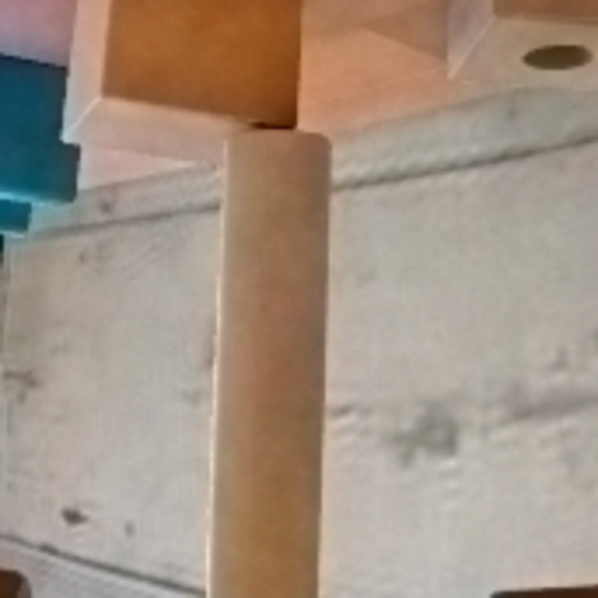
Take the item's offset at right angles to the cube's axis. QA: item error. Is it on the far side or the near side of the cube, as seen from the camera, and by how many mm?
Near side, 6.1 mm
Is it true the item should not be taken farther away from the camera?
No
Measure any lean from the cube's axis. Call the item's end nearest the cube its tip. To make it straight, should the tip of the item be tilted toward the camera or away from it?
The tip should be tilted 4° away from the camera.
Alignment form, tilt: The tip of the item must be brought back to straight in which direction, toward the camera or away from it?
The tip must be brought back 4° away from the camera.
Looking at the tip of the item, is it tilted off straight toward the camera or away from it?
Toward
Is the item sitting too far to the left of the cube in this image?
No
